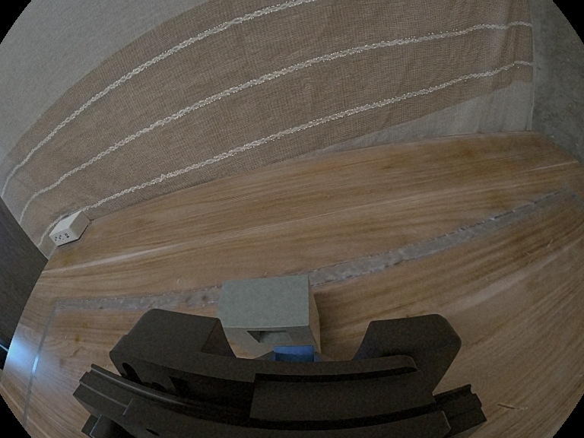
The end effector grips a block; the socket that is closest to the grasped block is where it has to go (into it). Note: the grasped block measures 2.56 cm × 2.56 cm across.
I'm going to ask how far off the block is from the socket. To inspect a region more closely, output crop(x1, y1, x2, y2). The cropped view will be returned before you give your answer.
crop(200, 290, 340, 430)
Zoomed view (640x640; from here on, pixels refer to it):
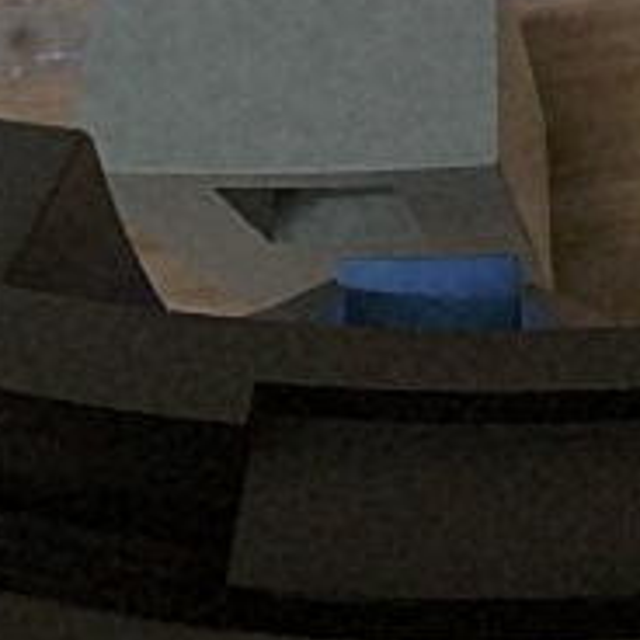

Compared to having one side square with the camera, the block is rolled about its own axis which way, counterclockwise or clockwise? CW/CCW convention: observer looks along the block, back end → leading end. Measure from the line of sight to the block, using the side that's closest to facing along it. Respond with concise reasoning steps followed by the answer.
Across its leading end, its midline runs from (358, 277) to (527, 273)
Square to the camera, that would run from (356, 274) to (527, 276)
So it's rolled about 9° counterclockwise
Final answer: Counterclockwise

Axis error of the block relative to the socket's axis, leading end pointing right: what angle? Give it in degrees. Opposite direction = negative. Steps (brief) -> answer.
Leading end at (441, 276)
10 mm back along its center line: (440, 339)
If it were straight, that would be at (440, 338)
The difference has a component of 0.3 px left
At about 6.85 px/mm, that's 0.3 / 6.85 = 0.0 mm
Its back end leans asin(0.0 / 10) = 0° that way
Final answer: 0

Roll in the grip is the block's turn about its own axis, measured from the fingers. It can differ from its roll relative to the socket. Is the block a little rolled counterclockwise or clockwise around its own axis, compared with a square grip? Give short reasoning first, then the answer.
Across its leading end, its midline runs from (358, 277) to (527, 273)
Square in the fingers, that would run from (356, 274) to (527, 276)
So it's rolled about 10° counterclockwise
Final answer: Counterclockwise

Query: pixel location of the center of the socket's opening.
(325, 217)

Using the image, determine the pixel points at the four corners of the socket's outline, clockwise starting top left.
(212, 188), (392, 185), (429, 240), (270, 243)

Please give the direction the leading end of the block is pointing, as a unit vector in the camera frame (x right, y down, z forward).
[0.03, -0.70, 0.72]

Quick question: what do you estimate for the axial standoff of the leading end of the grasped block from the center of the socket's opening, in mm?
9.3 mm

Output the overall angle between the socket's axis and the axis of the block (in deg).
2°
